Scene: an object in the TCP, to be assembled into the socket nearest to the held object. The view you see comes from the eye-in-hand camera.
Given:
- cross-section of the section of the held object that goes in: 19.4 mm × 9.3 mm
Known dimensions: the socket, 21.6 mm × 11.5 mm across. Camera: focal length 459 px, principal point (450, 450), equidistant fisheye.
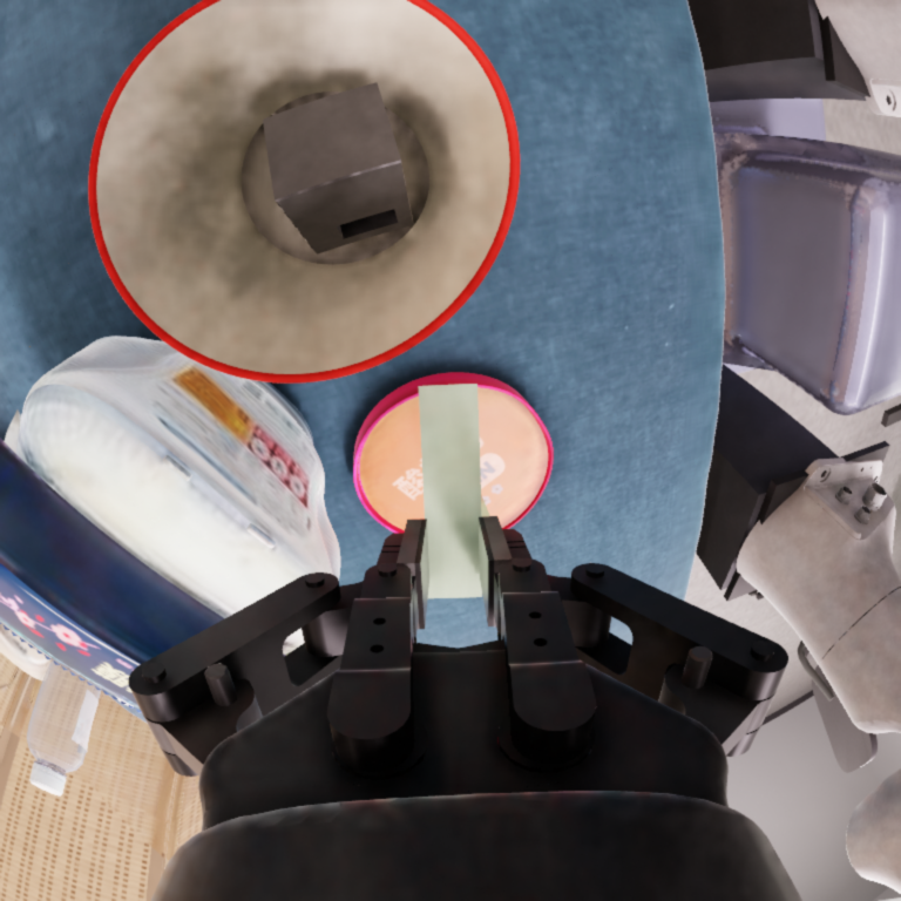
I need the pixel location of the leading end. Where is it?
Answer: (448, 384)
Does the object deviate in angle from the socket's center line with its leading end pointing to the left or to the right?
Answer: Right
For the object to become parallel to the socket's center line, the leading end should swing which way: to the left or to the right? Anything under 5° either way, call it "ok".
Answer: Left
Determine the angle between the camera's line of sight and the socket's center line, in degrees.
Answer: 61.8°
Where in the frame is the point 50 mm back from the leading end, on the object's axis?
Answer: (454, 527)
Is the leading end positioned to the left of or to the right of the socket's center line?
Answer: Right
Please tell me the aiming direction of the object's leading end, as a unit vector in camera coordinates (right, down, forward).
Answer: [-0.04, -0.99, -0.14]
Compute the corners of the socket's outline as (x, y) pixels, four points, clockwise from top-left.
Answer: (336, 226), (394, 209), (398, 222), (343, 239)
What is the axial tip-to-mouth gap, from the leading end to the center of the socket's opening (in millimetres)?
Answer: 66.2 mm
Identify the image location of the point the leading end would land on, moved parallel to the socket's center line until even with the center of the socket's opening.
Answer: (400, 214)
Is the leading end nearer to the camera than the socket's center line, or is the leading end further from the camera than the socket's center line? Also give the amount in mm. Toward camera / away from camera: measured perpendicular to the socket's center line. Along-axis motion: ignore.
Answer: Nearer, 0.7 mm
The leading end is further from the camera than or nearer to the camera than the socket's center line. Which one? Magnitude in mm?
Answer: Nearer, 0.7 mm
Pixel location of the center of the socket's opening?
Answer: (368, 224)
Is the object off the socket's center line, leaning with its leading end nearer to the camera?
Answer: Yes
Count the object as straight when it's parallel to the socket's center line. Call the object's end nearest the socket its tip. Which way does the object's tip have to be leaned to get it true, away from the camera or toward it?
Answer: Away
